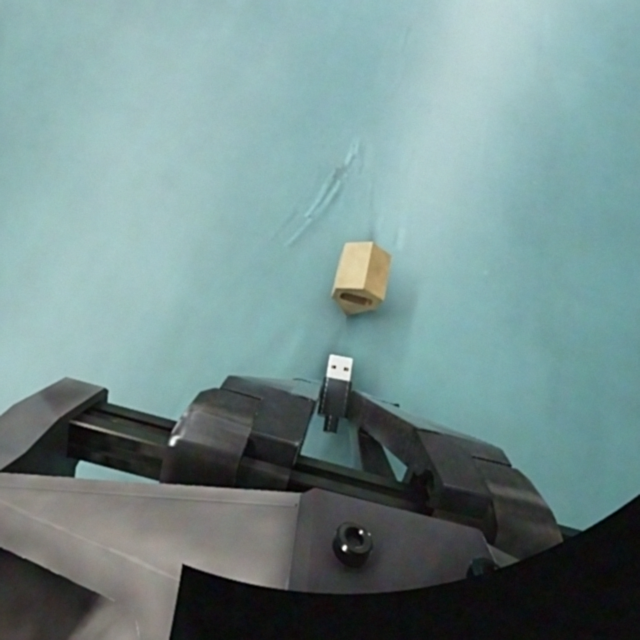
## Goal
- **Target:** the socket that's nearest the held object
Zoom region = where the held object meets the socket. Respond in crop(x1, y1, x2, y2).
crop(270, 260, 470, 460)
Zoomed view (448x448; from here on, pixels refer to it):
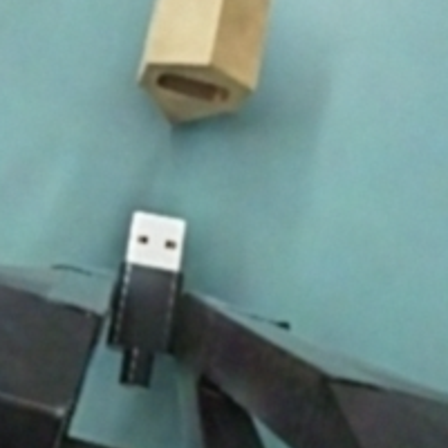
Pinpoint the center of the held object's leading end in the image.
(159, 220)
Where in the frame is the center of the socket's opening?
(193, 88)
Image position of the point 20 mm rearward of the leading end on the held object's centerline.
(146, 306)
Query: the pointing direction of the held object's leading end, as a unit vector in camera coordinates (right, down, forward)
[0.17, -0.86, 0.48]
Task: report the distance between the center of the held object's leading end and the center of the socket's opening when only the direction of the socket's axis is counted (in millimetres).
31 mm
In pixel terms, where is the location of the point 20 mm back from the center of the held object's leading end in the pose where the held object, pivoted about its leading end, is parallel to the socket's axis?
(140, 308)
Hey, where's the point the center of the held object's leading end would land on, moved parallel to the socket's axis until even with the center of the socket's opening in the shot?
(185, 96)
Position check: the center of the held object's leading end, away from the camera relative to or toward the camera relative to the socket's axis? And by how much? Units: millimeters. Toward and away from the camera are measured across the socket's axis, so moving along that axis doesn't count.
away, 6 mm
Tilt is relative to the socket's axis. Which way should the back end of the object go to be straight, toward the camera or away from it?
Away from the camera, by 9°.
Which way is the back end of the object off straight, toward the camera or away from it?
Toward the camera, by 9°.
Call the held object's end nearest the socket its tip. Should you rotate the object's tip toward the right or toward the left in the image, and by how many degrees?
Toward the right, 3°
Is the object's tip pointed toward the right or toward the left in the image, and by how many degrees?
Toward the left, 3°
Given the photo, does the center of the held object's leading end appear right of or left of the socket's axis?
left
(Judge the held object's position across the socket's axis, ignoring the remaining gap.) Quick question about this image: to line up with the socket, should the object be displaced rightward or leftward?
It should be displaced rightward.
